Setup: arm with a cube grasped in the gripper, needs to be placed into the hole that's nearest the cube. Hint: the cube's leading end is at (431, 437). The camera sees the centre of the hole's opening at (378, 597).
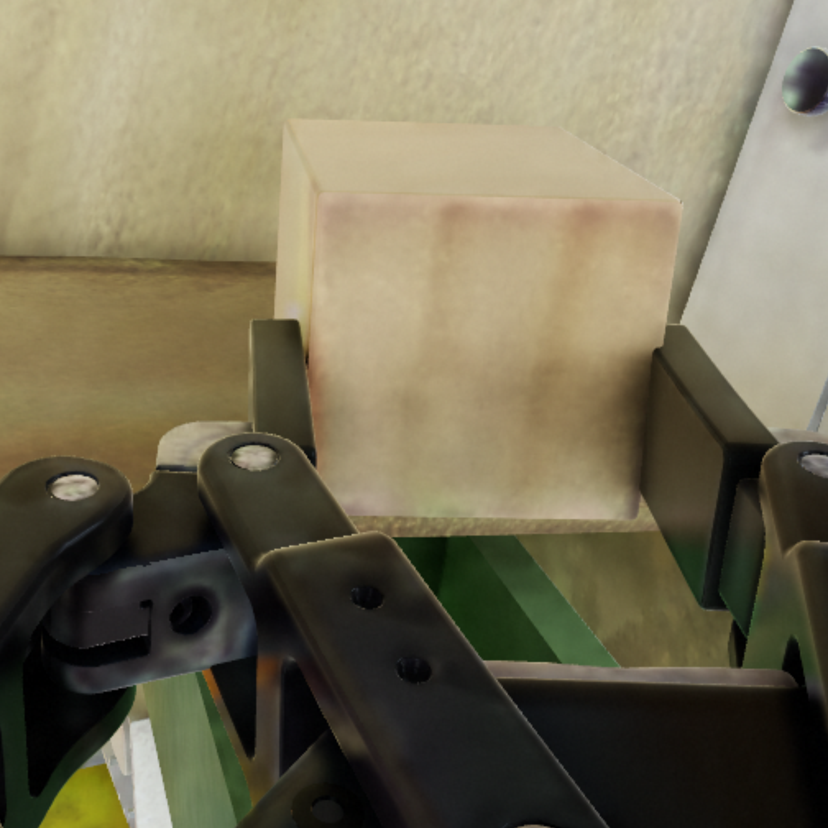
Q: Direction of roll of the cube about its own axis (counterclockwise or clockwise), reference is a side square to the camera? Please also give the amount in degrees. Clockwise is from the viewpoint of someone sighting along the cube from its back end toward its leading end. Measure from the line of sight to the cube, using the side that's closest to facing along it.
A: Counterclockwise, 14 deg

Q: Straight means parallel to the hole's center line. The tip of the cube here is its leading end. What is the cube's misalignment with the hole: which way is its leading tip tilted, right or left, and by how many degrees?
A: Right, 3 degrees

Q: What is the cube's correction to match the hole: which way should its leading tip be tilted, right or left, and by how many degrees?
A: Left, 3 degrees

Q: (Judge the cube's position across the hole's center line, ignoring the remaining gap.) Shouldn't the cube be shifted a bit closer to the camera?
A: No

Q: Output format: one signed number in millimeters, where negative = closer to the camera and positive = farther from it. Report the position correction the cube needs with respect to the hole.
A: 4

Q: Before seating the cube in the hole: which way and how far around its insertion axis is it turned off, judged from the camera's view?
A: clockwise 10°

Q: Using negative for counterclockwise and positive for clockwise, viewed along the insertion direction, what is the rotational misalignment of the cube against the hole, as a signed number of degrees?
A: +10°

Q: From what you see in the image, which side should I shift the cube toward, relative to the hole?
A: The left

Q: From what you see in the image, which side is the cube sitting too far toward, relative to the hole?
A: The right
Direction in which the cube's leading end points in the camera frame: [-0.03, 0.96, 0.27]
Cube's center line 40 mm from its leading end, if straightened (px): (469, 196)
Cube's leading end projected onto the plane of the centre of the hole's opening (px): (403, 618)
